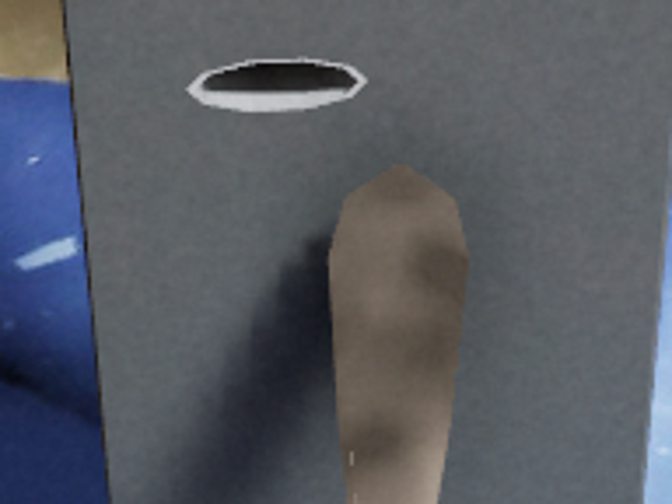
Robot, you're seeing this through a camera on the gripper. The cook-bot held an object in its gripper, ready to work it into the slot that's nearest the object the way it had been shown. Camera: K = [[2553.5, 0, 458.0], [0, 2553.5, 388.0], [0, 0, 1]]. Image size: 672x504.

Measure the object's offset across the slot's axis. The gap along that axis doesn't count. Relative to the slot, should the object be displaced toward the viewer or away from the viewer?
Toward the viewer
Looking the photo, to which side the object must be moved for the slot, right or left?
Left
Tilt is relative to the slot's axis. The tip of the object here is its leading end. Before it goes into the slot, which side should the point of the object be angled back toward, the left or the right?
It should be angled back toward the left.
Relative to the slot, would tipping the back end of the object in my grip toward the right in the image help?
Yes
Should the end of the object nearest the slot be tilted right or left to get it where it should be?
left
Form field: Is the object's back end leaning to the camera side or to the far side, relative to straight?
The back end leans 7° to the far side.
